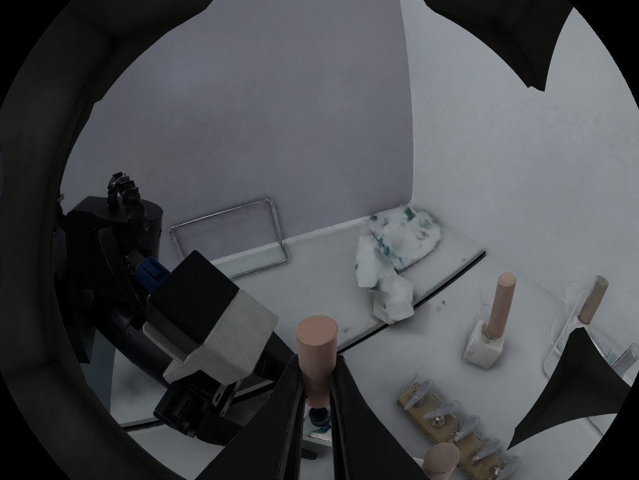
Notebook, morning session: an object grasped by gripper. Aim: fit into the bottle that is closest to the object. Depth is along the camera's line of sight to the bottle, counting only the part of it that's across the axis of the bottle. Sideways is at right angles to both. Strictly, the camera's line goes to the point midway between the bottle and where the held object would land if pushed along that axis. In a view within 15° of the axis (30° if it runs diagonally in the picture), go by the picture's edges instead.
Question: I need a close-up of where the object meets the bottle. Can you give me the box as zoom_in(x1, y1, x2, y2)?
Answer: zoom_in(260, 370, 360, 470)
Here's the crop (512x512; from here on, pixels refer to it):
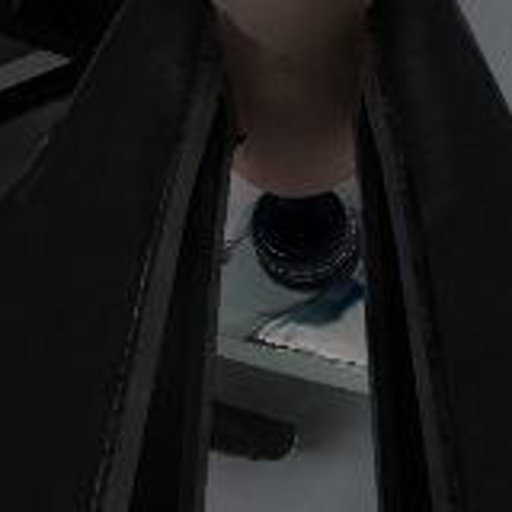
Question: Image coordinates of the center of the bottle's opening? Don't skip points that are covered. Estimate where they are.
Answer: (298, 219)
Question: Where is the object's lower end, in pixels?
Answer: (297, 198)
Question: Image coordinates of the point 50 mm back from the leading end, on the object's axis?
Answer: (294, 27)
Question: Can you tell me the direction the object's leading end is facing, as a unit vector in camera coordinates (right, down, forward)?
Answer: [0.00, 0.85, 0.53]
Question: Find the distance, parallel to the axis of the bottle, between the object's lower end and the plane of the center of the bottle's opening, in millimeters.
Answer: 2.8 mm
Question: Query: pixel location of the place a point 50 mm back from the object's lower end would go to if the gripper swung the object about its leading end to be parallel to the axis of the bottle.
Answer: (227, 31)
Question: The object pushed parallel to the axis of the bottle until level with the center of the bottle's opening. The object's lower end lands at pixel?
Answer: (300, 204)
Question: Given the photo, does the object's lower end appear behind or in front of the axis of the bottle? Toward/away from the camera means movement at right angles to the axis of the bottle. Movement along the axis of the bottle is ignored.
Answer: Behind
